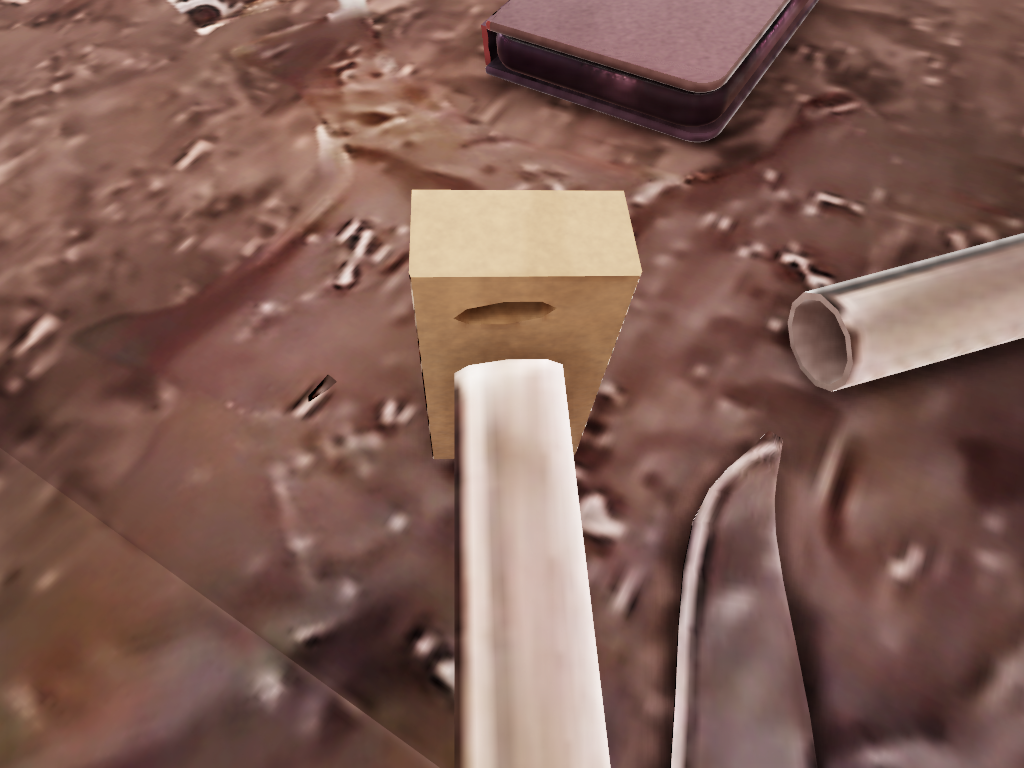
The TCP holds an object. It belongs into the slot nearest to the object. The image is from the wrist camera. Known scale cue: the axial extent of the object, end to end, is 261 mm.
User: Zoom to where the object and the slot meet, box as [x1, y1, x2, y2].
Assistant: [150, 160, 690, 700]
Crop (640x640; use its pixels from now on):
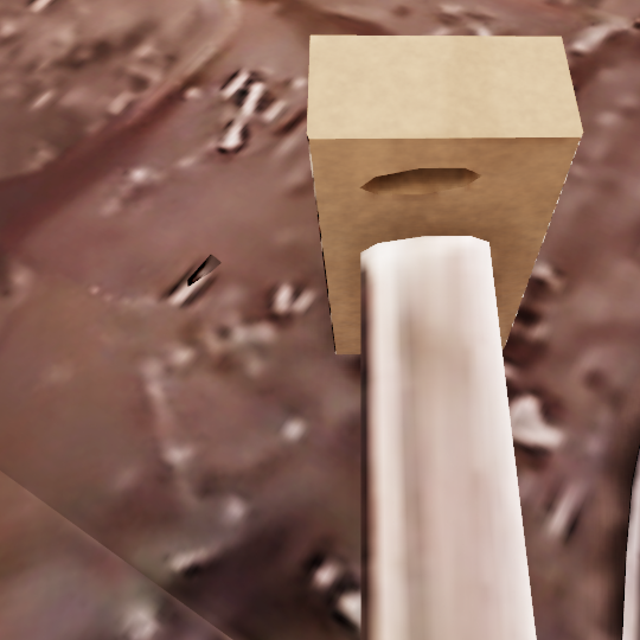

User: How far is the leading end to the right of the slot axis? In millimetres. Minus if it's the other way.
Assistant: -0.1

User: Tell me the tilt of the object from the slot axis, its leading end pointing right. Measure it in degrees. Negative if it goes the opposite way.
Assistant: 0

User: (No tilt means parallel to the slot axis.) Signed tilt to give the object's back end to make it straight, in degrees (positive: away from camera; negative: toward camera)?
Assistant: +2°

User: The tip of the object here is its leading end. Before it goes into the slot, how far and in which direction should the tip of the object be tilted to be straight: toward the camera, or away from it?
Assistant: 2° toward the camera

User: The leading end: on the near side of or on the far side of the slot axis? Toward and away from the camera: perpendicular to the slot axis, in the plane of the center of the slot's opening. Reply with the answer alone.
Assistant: Near side

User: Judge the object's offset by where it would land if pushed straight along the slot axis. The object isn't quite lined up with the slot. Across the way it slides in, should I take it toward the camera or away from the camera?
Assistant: away
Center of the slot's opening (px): [420, 181]
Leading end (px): [424, 247]
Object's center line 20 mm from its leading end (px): [435, 424]
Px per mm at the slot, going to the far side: 5.1
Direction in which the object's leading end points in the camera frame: [-0.05, -0.84, 0.54]
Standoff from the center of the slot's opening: 11.5 mm
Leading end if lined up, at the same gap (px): [426, 263]
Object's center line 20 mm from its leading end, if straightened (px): [437, 426]
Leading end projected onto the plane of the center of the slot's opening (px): [419, 164]
